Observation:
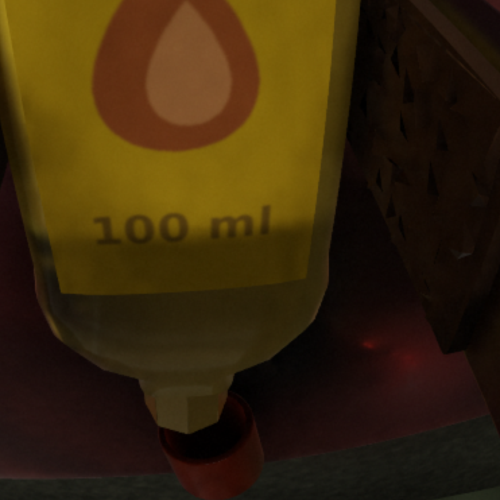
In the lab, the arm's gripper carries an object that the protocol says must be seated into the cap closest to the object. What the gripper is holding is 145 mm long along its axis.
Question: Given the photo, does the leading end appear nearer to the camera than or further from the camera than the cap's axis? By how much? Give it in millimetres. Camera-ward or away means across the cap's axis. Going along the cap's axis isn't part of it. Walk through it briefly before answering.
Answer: Leading end at [186, 399], cap at [204, 424]
Gap along the axis ≈ 12.7 mm
Pushed straight in, it lands at [198, 431]
Its miss has a component of 4.7 px nearer to the camera
Scale that way ≈ 3.82 px/mm
Offset = 4.7 / 3.82 = 1.2 mm
Answer: 1.2 mm nearer

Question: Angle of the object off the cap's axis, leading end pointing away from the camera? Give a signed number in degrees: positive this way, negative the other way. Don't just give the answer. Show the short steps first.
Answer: Leading end at [186, 399]
50 mm back along its center line: [179, 219]
If it were straight, that would be at [114, 212]
The difference has a component of 22.3 px nearer to the camera
At about 4.21 px/mm, that's 22.3 / 4.21 = 5.3 mm
Its tail end leans asin(5.3 / 50) = 6° that way, so its leading end points further from the camera
Answer: +6

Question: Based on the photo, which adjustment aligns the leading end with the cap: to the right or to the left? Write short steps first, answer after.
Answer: Leading end at [186, 399], cap at [204, 424]
Gap along the axis ≈ 12.7 mm
Pushed straight in, it lands at [198, 431]
Its miss has a component of 8.0 px to the left
Scale that way ≈ 4.82 px/mm
Offset = 8.0 / 4.82 = 1.7 mm
Answer: Right
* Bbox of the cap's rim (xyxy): [164, 391, 245, 459]
